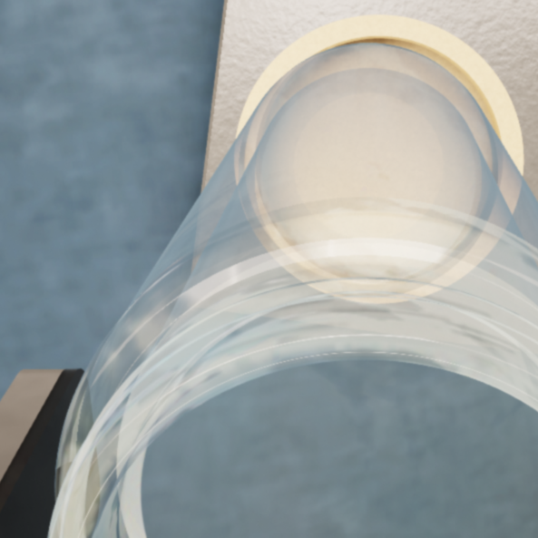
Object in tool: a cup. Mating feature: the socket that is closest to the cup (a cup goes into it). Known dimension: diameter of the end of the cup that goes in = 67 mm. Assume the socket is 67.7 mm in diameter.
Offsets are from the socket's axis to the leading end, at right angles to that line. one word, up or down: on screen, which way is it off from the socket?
down
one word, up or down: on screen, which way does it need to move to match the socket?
up
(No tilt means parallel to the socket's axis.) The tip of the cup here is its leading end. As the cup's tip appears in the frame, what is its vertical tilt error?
Tip tilted up
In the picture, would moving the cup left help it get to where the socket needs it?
No
